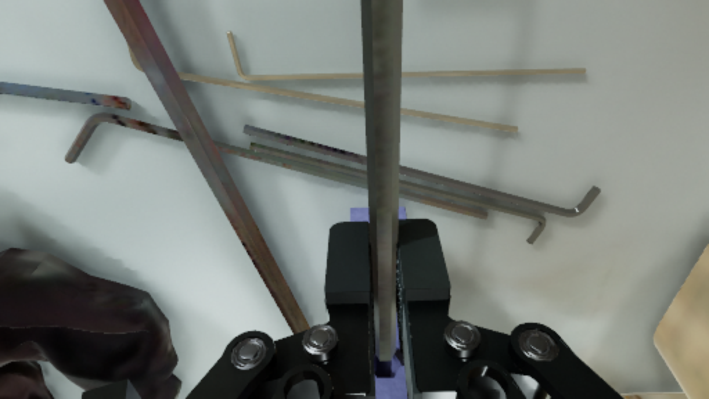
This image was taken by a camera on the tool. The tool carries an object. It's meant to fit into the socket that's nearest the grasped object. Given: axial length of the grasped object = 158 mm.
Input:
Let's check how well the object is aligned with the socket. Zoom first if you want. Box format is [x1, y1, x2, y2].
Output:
[320, 259, 460, 399]
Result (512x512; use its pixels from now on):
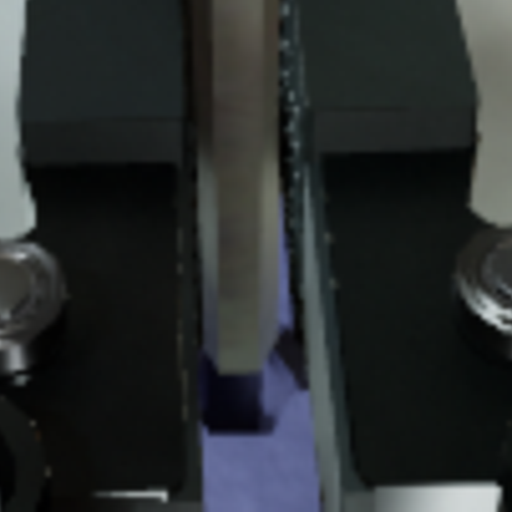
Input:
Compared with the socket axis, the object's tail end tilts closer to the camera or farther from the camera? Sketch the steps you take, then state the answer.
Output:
If it were straight, the object would be seen about 34° from end-on
It's seen about 31° from end-on
Its tail end leans 34 - 31 = 3° closer to the camera, so its leading end points farther from the camera
Final answer: Closer
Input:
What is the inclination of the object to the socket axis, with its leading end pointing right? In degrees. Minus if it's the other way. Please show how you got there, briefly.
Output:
Leading end at (238, 344)
30 mm back along its center line: (234, 44)
If it were straight, that would be at (247, 16)
The difference has a component of 12.1 px left
At about 18.41 px/mm, that's 12.1 / 18.41 = 0.7 mm
Its tail end leans asin(0.7 / 30) = 1° that way, so its leading end points right
Final answer: 1
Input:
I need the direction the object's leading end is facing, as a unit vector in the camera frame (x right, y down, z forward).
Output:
[0.05, 0.77, 0.63]
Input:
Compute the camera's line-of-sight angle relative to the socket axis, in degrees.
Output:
33°
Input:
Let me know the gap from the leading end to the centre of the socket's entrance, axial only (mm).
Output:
4.3 mm
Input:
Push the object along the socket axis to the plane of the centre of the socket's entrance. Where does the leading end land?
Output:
(236, 383)
